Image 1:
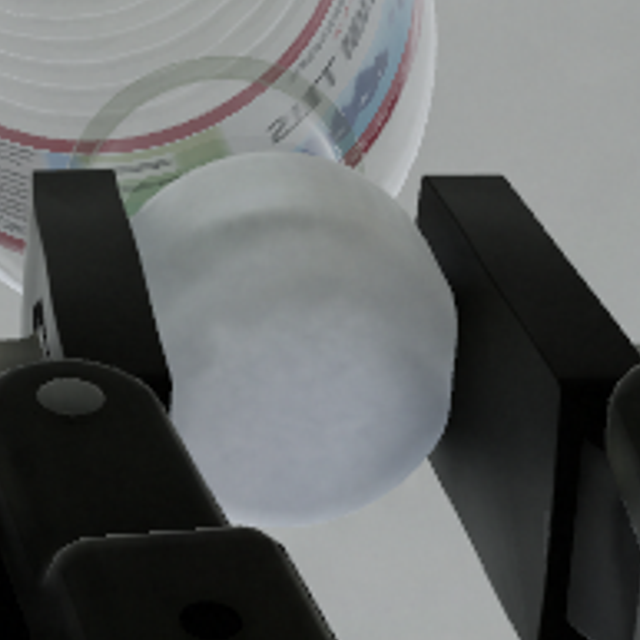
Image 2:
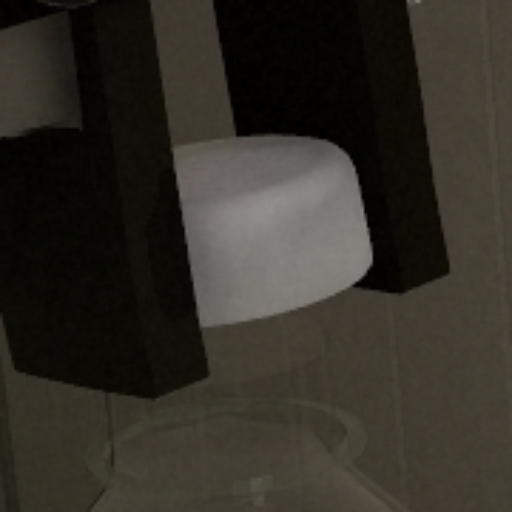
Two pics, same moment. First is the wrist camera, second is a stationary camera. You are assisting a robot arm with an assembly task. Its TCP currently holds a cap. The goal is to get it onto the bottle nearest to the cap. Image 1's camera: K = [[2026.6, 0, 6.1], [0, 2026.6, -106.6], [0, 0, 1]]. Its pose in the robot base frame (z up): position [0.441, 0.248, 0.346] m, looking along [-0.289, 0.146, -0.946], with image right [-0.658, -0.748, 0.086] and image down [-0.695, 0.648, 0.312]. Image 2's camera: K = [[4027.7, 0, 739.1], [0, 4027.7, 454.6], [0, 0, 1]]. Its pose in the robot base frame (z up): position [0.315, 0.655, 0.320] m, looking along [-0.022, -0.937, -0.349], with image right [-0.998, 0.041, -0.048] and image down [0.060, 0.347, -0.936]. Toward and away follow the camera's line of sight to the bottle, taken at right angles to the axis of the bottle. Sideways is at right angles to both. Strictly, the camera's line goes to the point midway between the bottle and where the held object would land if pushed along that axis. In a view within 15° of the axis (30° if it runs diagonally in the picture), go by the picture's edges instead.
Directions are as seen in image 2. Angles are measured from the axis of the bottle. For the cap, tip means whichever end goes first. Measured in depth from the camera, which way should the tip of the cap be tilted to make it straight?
Away from the camera
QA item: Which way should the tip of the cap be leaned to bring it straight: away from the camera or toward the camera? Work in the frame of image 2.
The tip should be leaned 2.1° away from the camera.
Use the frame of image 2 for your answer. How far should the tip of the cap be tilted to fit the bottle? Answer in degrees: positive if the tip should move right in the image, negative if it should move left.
-4.3°
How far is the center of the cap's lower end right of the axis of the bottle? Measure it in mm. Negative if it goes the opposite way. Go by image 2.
1.9
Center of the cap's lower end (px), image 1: (265, 310)
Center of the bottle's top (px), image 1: (236, 256)
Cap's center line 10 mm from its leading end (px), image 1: (288, 367)
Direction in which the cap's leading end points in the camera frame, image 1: [-0.05, -0.24, 0.97]
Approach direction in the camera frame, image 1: [-0.09, -0.31, 0.95]
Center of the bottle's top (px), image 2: (216, 347)
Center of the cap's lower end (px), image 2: (229, 284)
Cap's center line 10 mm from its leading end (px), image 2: (212, 186)
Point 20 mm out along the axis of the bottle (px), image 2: (196, 152)
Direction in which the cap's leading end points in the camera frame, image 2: [0.13, 0.94, 0.32]
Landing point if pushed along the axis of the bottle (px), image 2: (235, 347)
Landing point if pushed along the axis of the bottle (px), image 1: (249, 272)
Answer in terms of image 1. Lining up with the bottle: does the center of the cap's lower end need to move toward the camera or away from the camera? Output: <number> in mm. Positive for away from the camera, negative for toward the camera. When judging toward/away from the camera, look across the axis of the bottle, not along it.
-1.9
